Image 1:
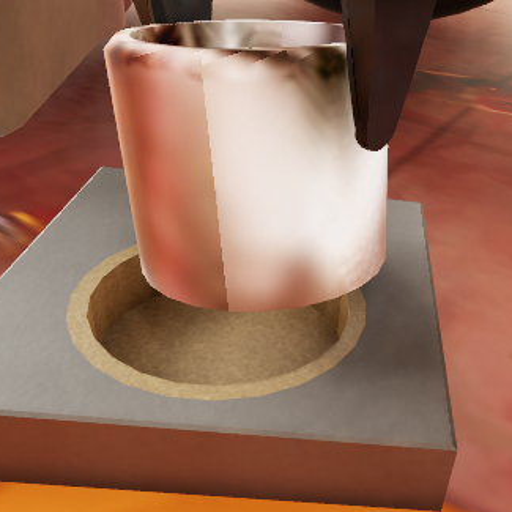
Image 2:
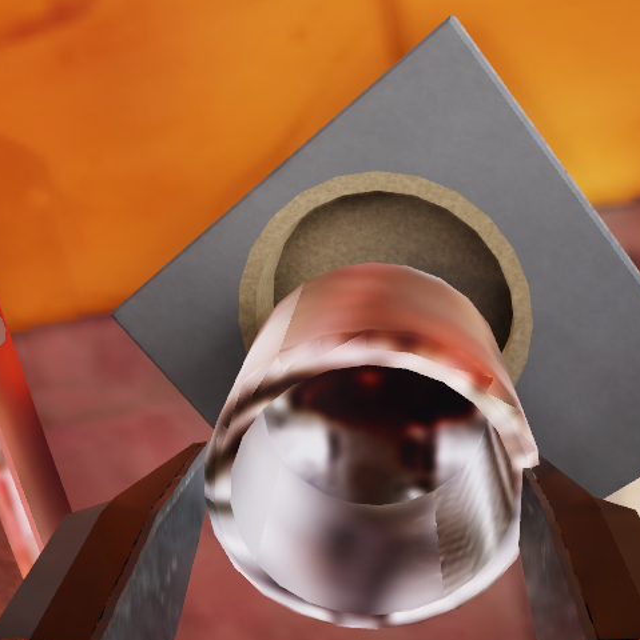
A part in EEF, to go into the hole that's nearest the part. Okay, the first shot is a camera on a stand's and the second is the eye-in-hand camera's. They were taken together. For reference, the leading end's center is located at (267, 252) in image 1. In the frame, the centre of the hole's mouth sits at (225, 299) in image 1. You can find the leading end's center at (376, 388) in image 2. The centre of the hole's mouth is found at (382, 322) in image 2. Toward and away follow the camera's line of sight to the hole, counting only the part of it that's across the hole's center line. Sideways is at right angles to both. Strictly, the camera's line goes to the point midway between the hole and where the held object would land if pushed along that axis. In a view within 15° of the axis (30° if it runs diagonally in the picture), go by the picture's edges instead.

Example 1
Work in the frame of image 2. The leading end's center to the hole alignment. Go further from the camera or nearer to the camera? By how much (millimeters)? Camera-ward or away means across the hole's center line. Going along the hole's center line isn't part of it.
11.0 mm nearer
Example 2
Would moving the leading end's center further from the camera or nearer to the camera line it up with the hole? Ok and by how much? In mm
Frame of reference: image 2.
11.0 mm nearer
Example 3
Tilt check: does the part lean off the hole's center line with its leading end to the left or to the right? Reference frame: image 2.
Left
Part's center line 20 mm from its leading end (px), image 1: (261, 165)
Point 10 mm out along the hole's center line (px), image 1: (224, 260)
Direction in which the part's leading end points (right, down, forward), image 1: [-0.02, 0.89, 0.46]
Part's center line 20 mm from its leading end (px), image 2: (375, 429)
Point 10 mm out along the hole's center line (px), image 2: (374, 337)
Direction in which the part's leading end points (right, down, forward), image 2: [-0.02, -0.38, 0.93]
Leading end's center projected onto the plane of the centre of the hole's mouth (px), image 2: (381, 376)
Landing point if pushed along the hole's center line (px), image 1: (266, 280)
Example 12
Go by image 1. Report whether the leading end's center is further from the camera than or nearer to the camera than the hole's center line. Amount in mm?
7.8 mm further
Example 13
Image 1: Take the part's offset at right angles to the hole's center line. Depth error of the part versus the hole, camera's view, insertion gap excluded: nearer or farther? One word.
farther
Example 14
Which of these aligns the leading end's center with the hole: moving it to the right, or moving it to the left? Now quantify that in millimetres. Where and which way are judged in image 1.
9.0 mm left
